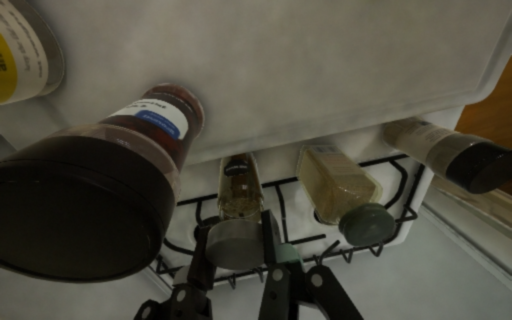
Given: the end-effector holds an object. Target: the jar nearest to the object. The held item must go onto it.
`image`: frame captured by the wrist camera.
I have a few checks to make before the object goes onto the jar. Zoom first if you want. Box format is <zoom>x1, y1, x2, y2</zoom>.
<zoom>190, 170, 300, 280</zoom>
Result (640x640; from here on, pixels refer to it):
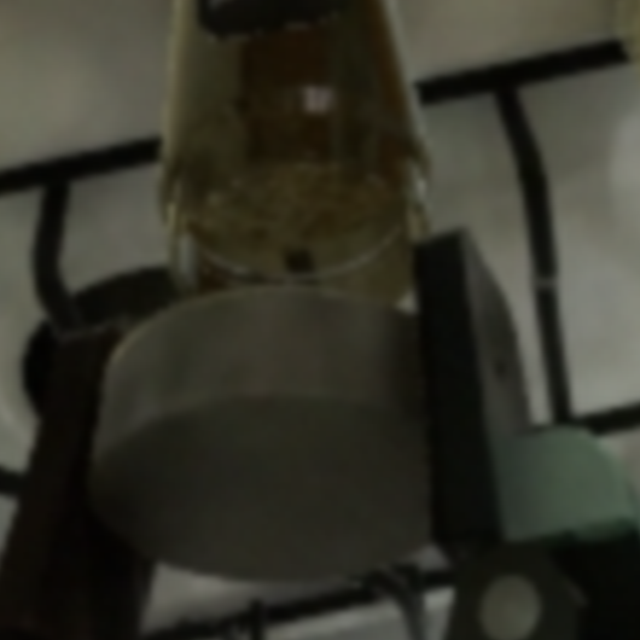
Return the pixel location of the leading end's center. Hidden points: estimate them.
(287, 391)
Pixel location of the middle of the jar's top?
(302, 254)
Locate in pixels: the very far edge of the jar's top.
(306, 341)
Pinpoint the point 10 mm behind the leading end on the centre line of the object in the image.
(283, 471)
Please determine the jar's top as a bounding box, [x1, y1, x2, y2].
[168, 156, 432, 341]
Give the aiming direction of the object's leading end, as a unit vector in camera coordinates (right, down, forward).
[-0.04, -0.59, 0.81]
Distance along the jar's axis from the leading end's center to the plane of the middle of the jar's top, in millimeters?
25 mm
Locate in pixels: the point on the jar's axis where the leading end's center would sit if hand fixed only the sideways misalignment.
(312, 404)
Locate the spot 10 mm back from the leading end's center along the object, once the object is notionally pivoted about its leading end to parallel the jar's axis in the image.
(290, 466)
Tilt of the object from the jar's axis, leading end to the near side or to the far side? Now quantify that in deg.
Near side, 5°
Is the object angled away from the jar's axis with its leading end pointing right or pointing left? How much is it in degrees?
Right, 5°
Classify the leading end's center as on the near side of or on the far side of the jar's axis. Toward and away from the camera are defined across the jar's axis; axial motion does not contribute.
Near side
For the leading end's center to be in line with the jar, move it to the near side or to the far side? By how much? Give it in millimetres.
Far side, 3 mm
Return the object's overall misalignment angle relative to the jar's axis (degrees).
7°
